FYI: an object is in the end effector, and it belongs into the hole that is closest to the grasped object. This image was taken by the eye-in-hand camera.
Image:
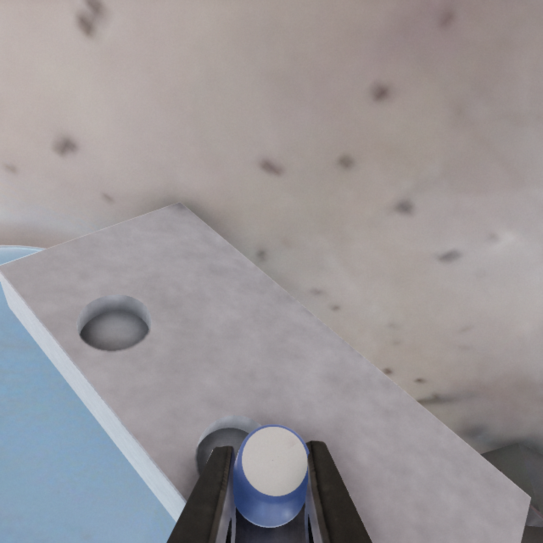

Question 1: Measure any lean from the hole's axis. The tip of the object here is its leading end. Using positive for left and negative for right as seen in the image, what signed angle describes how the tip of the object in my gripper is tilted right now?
-10°
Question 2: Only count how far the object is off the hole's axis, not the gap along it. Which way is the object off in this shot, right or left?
It's off to the right.
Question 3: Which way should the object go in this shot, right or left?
It should go left.
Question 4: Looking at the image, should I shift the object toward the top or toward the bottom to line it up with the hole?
Shift it toward the top of the image.
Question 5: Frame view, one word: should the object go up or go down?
up
